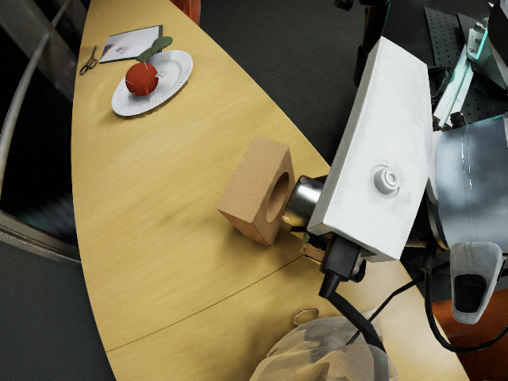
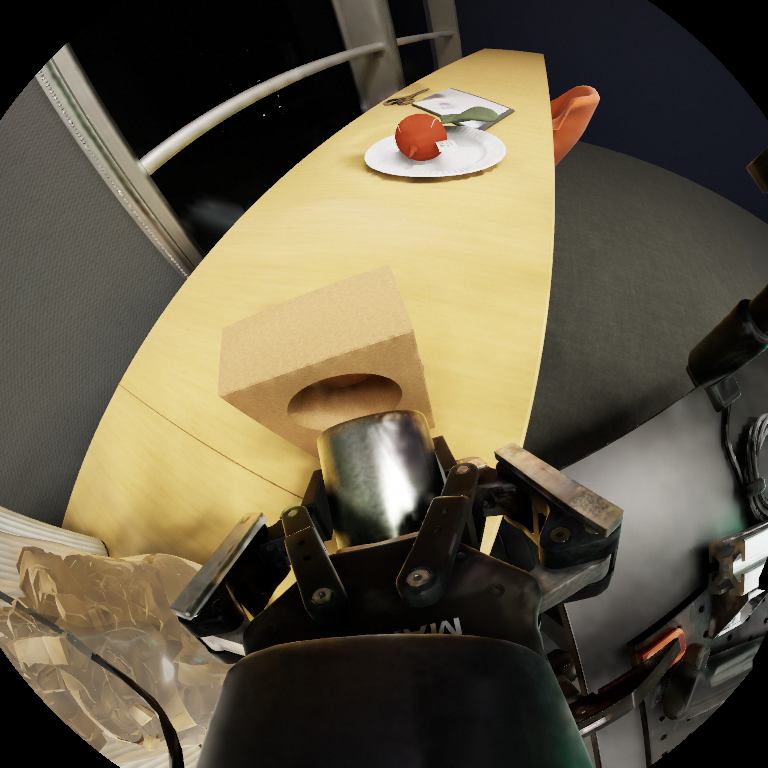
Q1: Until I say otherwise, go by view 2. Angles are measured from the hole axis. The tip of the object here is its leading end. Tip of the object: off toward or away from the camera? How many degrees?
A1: Toward, 11°
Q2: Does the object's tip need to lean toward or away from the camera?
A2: It needs to lean away from the camera.
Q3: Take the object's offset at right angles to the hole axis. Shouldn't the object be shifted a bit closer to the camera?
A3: Yes
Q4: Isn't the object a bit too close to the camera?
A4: No
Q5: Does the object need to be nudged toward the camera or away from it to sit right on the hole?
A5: Toward it
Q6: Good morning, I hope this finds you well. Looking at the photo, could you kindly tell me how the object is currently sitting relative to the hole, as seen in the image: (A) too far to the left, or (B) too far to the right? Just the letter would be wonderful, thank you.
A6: B
